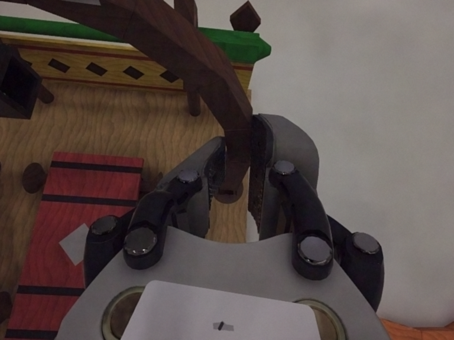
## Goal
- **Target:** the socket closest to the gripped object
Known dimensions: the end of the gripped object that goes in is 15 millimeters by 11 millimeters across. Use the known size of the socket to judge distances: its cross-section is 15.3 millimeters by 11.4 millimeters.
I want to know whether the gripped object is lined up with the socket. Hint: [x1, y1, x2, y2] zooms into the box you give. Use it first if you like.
[180, 130, 280, 230]
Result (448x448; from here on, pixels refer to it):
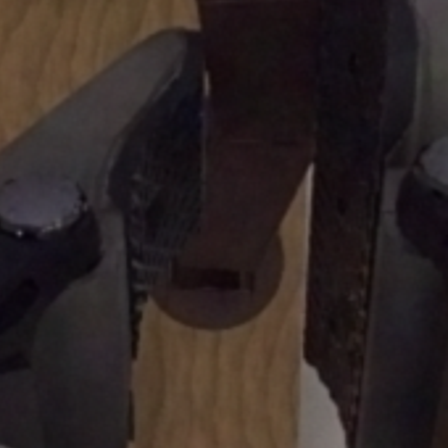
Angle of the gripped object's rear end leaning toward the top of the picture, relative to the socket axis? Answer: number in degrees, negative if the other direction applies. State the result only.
+4
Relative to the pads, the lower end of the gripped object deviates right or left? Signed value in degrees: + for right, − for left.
-8
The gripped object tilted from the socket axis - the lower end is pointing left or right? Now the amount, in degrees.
left, 1 degree
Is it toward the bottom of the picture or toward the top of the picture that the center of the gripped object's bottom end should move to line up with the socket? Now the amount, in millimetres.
down, 1.4 mm
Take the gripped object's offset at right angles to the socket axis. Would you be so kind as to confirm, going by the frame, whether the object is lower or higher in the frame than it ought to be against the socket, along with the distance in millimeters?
Higher, 1.4 mm
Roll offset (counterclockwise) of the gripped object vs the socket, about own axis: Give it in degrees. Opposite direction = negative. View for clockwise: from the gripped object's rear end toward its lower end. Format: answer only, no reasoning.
0
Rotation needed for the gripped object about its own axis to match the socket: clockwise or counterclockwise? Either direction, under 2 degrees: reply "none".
none
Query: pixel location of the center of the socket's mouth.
[211, 258]
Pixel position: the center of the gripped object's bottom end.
[216, 246]
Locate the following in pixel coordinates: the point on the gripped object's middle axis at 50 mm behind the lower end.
[251, 148]
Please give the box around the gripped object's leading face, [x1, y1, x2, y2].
[179, 219, 253, 273]
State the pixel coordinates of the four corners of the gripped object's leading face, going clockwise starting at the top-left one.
[183, 219], [253, 225], [250, 273], [179, 267]
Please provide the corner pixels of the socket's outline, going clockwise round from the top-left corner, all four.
[173, 224], [254, 231], [251, 292], [168, 285]
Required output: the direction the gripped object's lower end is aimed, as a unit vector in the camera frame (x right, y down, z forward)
[-0.10, 0.35, 0.93]
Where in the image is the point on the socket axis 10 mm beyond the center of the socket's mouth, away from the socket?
[215, 246]
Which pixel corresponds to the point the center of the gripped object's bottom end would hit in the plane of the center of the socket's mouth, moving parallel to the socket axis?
[215, 251]
